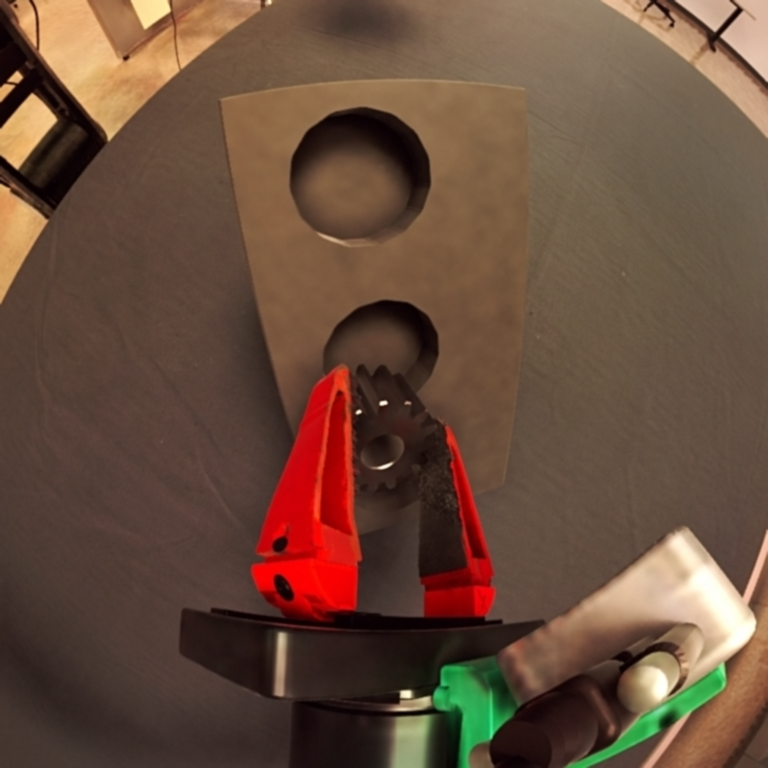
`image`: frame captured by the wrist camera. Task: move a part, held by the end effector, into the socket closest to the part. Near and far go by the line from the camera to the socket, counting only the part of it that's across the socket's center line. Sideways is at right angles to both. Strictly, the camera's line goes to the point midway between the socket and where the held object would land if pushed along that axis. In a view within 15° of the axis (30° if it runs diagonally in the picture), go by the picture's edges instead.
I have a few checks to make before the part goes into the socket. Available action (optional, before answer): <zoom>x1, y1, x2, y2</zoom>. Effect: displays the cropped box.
<zoom>260, 210, 600, 550</zoom>
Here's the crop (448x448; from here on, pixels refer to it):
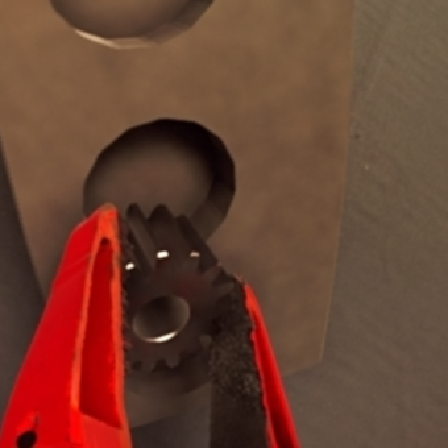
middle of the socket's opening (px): (162, 195)
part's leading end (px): (134, 263)
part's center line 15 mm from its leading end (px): (149, 295)
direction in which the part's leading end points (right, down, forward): [-0.33, -0.52, 0.79]
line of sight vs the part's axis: 40°
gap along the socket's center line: 3 mm
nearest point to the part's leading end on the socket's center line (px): (165, 200)
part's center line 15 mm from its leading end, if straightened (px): (148, 293)
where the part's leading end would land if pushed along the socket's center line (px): (131, 258)
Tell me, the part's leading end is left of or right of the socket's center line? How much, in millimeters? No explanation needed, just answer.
17 mm left
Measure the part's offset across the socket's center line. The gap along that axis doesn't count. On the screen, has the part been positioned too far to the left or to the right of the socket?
It has been positioned too far to the left.
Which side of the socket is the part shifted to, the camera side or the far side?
The far side, 14 mm.
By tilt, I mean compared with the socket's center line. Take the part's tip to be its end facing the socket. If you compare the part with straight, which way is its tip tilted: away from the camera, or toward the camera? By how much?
Toward the camera, 2 degrees
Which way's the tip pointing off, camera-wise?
Toward the camera.
